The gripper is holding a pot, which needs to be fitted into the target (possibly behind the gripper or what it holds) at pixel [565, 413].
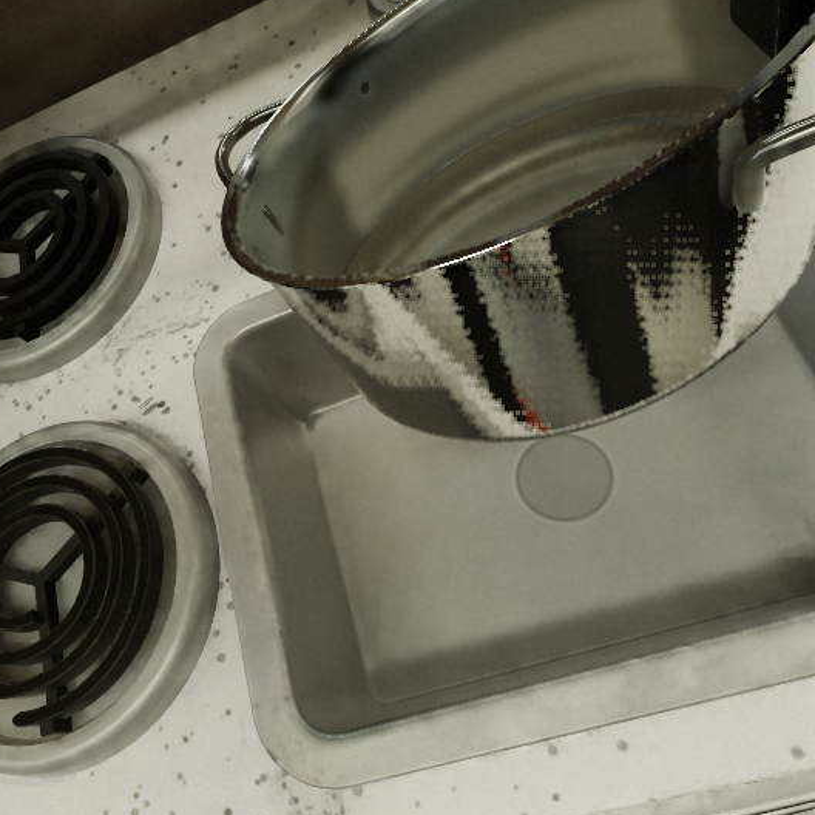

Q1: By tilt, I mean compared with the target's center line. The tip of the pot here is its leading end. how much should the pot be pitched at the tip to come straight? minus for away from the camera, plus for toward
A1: -16°

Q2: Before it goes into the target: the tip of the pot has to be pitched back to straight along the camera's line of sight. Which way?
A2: Away from the lens

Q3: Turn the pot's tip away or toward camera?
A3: away

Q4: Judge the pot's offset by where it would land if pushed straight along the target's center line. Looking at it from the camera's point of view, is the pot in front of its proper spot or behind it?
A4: behind

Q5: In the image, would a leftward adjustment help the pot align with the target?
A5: No

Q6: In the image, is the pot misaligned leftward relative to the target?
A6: Yes

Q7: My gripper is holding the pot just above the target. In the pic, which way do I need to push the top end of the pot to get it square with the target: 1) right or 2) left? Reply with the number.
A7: 1

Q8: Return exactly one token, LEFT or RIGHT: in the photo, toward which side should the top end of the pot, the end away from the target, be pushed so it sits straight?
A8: RIGHT

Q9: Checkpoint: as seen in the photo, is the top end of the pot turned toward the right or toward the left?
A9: left
